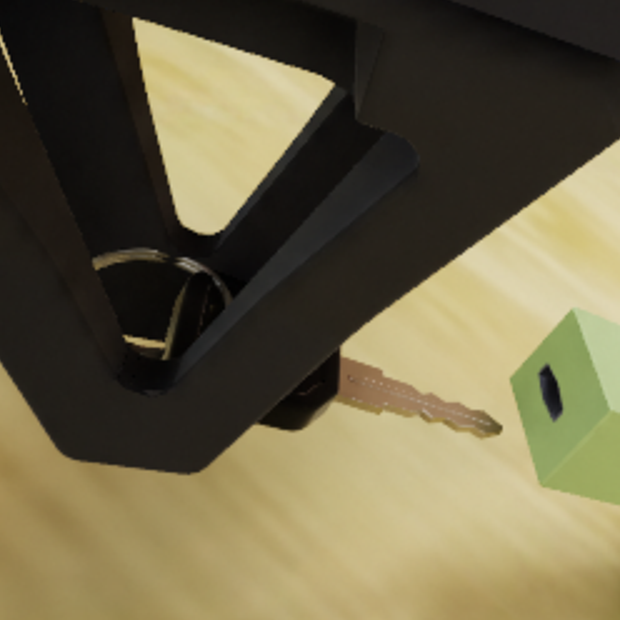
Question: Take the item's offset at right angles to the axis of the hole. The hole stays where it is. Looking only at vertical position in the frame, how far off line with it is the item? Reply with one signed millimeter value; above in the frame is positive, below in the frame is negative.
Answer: -7.4 mm

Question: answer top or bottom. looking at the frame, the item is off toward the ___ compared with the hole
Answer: bottom

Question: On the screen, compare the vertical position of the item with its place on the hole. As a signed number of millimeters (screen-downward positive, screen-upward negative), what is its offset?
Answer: +7.4 mm

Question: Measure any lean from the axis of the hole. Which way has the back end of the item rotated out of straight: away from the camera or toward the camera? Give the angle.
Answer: Away from the camera, 9°

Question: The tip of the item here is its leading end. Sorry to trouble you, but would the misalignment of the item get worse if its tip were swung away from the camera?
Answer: No

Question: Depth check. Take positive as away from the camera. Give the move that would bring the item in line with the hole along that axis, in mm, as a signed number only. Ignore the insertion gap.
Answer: -4.8

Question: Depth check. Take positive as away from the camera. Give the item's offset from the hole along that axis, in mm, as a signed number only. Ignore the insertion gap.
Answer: +4.8

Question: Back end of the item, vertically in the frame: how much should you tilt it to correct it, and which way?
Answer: 2°, down

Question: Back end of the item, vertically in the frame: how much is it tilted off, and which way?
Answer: 2°, up
